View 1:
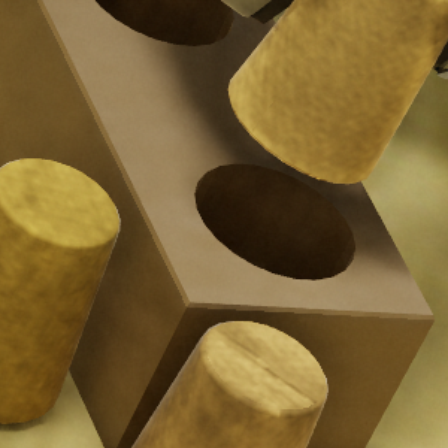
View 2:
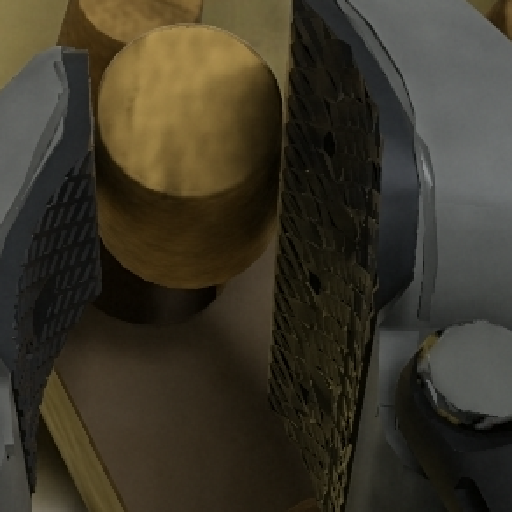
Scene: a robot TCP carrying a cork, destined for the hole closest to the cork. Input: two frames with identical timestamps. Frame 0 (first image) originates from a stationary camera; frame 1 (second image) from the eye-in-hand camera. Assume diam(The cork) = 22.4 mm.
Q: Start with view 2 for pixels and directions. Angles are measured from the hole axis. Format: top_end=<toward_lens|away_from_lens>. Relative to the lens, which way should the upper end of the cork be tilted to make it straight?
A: top_end=away_from_lens

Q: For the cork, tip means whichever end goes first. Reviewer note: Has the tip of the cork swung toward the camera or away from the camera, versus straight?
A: The tip has swung 8° away from the camera.

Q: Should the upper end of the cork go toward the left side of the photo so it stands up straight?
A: No

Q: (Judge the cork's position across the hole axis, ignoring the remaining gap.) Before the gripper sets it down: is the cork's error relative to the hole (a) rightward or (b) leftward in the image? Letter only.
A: a

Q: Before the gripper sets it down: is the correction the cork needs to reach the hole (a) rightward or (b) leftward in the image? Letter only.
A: b
